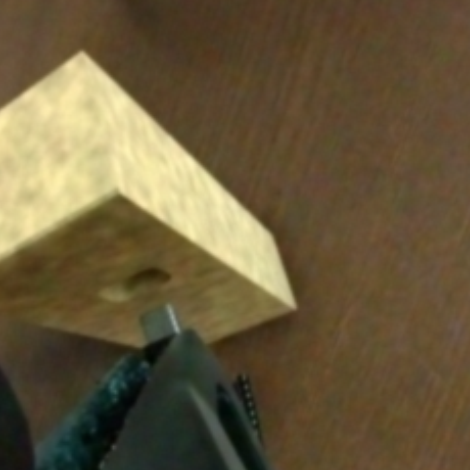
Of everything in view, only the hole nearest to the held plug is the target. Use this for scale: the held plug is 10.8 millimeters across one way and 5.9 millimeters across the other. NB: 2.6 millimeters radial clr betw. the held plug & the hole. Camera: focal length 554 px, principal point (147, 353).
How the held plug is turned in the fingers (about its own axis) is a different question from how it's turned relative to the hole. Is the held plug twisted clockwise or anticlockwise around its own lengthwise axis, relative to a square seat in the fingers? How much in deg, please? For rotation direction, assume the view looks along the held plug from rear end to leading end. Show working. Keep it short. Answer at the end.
Across its leading end, its midline runs from (138, 317) to (171, 303)
Square in the fingers, that would run from (140, 319) to (170, 302)
So it's rolled about 15° clockwise
Answer: 15 degrees clockwise
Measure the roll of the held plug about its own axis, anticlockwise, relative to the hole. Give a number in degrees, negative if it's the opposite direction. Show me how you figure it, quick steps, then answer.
Across its leading end, its midline runs from (138, 317) to (171, 303)
Matched to the hole, that would run from (140, 319) to (170, 302)
So it's rolled about 16° clockwise
Answer: -16
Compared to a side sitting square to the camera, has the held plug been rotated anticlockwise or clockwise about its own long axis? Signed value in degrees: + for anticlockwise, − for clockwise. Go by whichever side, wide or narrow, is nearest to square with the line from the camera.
7
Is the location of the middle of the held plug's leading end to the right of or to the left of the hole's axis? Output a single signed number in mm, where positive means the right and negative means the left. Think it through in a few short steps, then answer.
Leading end at (155, 310), hole at (134, 285)
Gap along the axis ≈ 7.2 mm
Pushed straight in, it lands at (147, 281)
Its miss has a component of 12.9 px to the right
Scale that way ≈ 4.41 px/mm
Offset = 12.9 / 4.41 = 2.9 mm
Answer: 2.9
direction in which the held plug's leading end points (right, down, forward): [-0.32, -0.90, 0.30]
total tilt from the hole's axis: 6 degrees
